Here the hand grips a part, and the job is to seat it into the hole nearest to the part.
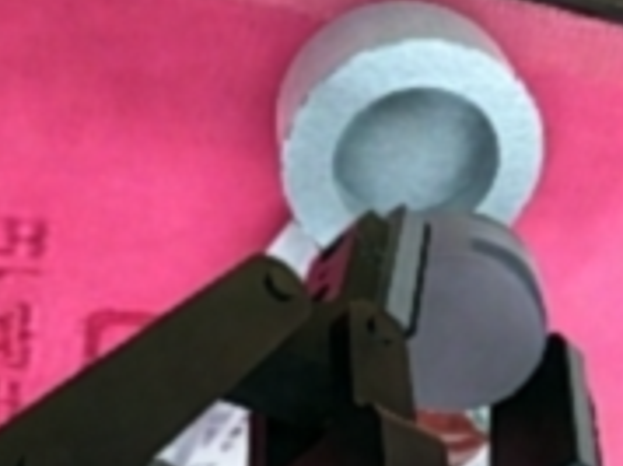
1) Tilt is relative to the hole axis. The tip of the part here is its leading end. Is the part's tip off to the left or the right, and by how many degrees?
The right, 8°
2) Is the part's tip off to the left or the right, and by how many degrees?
The right, 8°
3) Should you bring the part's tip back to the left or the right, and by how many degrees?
The left, 8°
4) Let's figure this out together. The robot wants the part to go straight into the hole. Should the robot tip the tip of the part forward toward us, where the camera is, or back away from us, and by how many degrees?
Forward toward us, 9 degrees.
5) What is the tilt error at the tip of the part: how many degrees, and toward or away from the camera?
9° away from the camera
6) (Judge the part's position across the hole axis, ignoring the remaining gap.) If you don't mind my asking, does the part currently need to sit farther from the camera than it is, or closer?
closer
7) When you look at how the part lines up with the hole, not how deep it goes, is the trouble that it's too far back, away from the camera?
Yes
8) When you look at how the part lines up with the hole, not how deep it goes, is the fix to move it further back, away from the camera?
No
